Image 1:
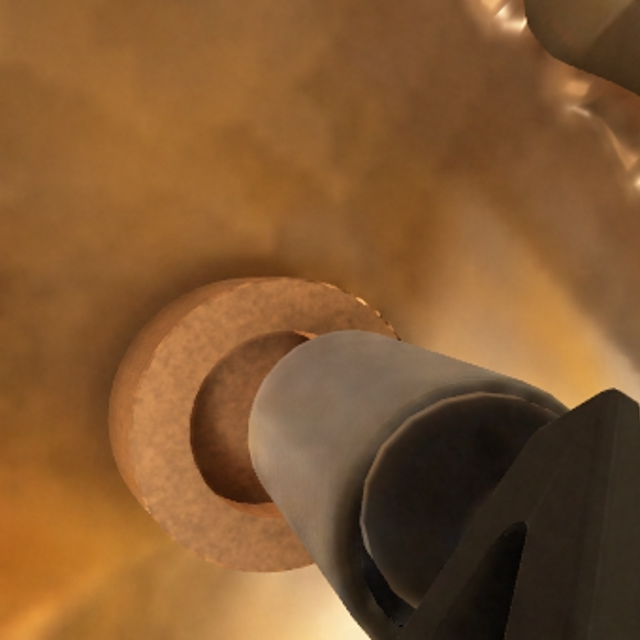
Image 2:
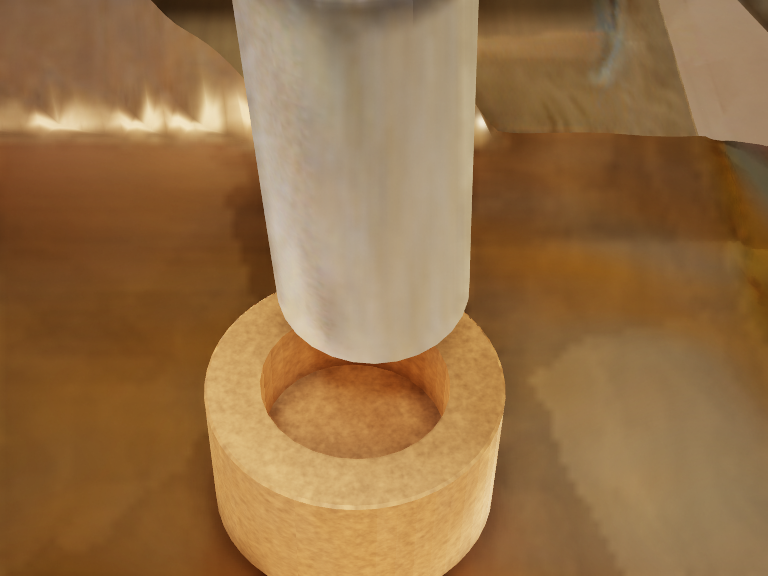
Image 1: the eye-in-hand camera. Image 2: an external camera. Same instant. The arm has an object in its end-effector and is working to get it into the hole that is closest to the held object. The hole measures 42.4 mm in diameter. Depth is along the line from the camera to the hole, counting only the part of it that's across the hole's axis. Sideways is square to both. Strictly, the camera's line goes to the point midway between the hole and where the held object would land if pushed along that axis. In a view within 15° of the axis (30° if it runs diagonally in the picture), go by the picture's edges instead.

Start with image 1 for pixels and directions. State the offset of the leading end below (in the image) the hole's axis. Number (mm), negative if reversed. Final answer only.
-4
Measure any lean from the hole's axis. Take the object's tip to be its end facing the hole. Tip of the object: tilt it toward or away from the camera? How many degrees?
Toward, 3°
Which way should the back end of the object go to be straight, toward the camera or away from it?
Away from the camera, by 3°.
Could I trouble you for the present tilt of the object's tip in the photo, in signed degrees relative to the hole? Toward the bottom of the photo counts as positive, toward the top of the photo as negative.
-5°
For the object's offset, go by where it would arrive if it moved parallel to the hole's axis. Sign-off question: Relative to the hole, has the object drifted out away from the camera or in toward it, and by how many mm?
Out away from the camera, 6 mm
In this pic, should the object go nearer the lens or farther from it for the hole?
Nearer
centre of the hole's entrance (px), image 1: [284, 423]
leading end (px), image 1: [345, 425]
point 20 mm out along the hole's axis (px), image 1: [307, 433]
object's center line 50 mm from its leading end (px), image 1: [404, 473]
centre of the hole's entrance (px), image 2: [355, 381]
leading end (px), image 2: [373, 285]
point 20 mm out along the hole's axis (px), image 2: [355, 321]
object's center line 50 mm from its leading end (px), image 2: [370, 119]
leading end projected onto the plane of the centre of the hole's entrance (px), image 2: [371, 360]
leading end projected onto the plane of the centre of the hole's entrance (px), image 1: [314, 414]
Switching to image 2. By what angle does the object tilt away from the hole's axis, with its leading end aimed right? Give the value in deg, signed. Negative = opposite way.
1
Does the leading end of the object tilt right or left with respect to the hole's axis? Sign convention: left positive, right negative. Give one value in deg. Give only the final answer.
-1
